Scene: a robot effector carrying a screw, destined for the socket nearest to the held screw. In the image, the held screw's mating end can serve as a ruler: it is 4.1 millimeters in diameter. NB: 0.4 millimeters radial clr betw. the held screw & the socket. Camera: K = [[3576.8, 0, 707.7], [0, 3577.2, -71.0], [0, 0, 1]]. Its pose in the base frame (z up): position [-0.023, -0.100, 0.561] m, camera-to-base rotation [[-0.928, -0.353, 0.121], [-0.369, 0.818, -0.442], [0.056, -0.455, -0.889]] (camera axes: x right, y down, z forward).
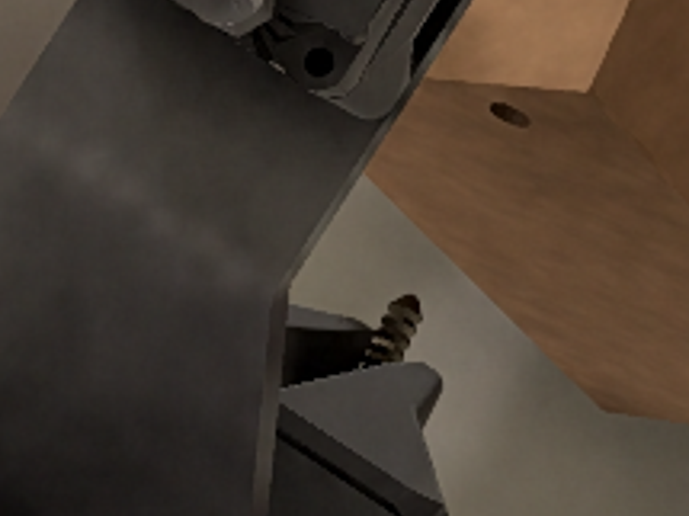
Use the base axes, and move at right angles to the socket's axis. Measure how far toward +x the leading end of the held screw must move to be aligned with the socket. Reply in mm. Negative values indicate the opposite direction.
-2

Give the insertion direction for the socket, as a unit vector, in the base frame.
[0.00, -1.00, 0.00]

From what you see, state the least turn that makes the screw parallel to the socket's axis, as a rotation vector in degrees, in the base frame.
[3, 0, 1]

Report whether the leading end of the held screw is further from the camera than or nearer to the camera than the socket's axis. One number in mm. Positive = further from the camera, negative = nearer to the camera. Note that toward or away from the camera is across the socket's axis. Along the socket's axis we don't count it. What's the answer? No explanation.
4

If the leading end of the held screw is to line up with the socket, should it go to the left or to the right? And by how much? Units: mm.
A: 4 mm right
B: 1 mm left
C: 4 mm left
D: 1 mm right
D
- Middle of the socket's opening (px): (510, 115)
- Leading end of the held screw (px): (412, 296)
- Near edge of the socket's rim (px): (513, 107)
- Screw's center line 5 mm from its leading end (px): (393, 337)
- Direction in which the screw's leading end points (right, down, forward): [0.38, -0.84, 0.39]
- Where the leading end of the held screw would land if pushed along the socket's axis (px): (494, 122)
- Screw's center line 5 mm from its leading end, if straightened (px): (393, 336)
